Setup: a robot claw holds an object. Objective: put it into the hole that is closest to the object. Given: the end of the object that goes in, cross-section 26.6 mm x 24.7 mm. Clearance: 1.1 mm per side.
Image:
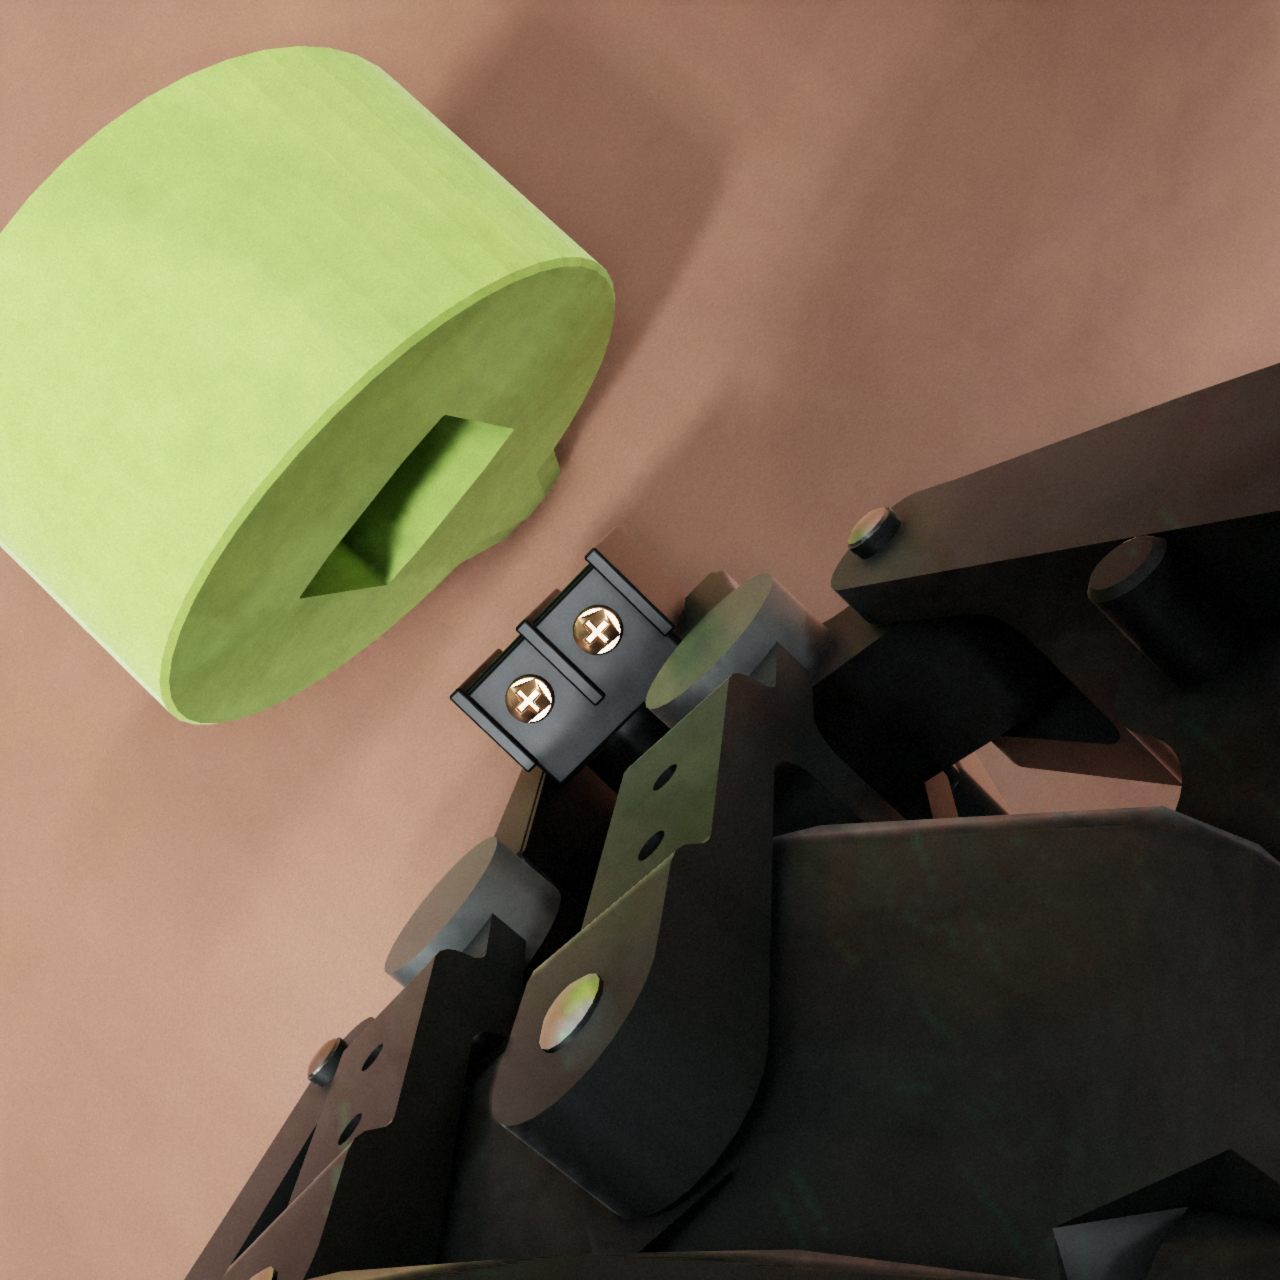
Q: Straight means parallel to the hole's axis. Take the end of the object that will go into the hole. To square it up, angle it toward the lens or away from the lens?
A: Away from the lens
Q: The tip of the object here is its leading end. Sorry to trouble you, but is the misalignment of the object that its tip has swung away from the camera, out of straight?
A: No
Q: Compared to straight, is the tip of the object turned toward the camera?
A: Yes
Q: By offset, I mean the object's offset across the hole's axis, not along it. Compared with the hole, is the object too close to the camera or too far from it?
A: Too far
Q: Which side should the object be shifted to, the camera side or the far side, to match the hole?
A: The camera side, 5 mm.
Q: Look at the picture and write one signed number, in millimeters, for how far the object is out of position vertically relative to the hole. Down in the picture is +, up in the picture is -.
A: -2 mm
